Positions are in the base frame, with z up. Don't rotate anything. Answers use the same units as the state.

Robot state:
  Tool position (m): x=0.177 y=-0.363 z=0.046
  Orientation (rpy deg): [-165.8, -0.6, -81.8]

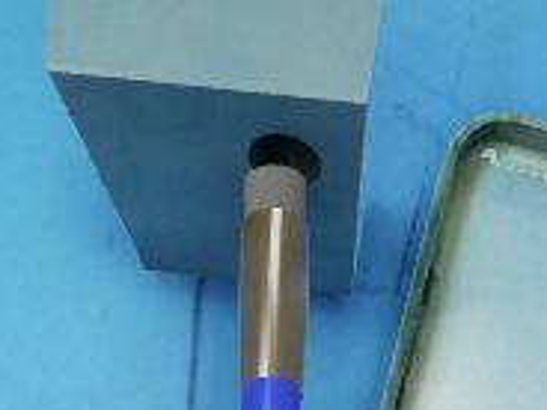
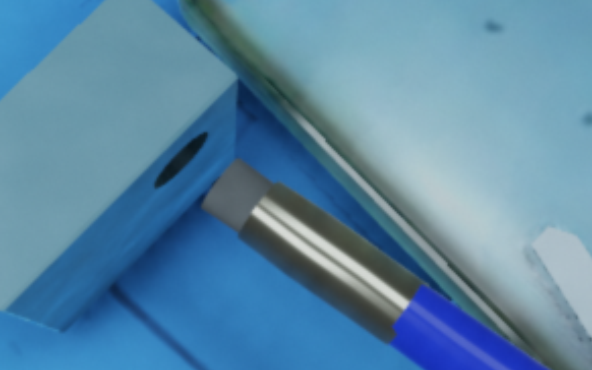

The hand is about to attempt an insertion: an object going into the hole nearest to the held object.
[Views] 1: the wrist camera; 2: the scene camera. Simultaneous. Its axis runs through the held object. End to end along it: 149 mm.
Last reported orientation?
[-165.8, -0.6, -81.8]

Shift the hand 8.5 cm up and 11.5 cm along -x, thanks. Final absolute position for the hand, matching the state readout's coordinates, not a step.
x=0.062 y=-0.363 z=0.131
